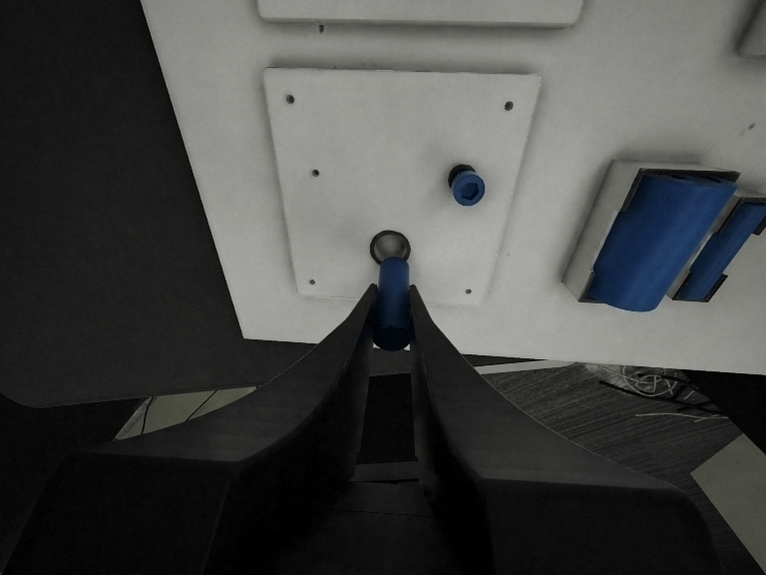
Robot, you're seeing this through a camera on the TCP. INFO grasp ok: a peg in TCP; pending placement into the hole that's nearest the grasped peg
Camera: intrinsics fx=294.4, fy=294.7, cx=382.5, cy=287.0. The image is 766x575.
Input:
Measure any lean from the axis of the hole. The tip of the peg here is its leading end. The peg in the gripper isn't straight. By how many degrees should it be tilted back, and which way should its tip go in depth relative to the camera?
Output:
6°, tip away from the camera
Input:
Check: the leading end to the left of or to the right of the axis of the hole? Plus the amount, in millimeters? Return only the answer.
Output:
Right, 3.4 mm
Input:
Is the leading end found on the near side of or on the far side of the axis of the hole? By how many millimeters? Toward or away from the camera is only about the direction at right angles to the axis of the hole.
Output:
Far side, 8.9 mm
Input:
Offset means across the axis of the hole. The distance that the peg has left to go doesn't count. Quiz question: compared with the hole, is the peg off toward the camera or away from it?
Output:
Away from it
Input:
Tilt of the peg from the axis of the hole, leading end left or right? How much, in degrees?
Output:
Left, 1°
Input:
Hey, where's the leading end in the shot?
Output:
[394, 268]
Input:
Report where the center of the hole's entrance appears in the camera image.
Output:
[390, 249]
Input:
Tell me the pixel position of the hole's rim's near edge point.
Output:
[391, 234]
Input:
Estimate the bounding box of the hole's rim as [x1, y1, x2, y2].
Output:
[374, 234, 406, 264]
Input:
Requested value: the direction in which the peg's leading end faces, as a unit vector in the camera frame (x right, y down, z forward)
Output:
[0.07, -0.63, 0.77]
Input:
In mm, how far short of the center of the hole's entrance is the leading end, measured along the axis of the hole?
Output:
3.7 mm
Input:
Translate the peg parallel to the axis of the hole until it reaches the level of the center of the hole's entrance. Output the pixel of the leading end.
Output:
[394, 265]
